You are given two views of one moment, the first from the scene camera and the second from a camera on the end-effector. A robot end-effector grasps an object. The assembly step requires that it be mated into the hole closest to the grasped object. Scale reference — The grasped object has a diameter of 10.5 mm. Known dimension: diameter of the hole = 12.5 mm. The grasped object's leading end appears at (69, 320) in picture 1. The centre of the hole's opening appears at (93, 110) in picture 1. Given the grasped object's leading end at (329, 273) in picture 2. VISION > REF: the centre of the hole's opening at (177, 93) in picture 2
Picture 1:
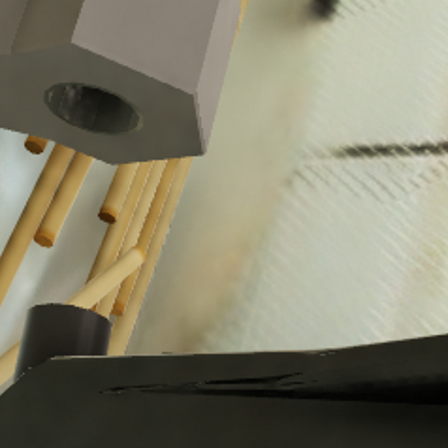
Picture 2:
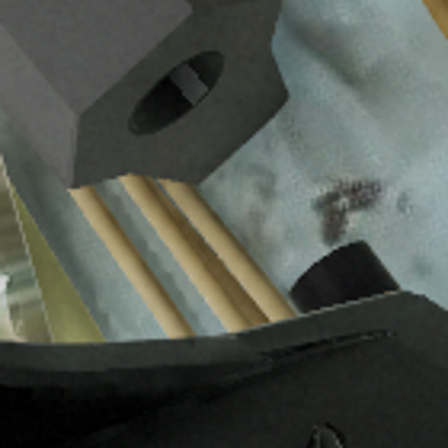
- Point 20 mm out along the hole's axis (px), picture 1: (51, 248)
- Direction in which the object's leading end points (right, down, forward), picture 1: [0.12, -0.84, 0.52]
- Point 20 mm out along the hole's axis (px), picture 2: (287, 223)
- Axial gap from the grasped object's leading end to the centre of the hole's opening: 28.4 mm
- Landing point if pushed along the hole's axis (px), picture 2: (166, 83)
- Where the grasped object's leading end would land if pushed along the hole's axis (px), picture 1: (127, 116)
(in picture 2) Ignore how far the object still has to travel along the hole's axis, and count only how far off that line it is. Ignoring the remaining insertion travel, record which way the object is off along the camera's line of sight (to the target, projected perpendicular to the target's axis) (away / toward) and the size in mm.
Toward, 4.6 mm
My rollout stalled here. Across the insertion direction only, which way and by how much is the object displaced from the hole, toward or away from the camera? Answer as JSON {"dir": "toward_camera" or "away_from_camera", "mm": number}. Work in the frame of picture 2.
{"dir": "toward_camera", "mm": 4.6}
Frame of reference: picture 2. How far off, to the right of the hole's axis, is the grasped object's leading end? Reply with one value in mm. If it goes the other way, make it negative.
-0.1
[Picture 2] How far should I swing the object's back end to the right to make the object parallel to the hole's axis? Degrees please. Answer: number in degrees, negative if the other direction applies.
4
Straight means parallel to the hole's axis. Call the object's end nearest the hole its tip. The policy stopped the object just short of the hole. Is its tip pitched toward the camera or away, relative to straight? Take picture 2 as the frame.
Its tip is pitched away from the camera.
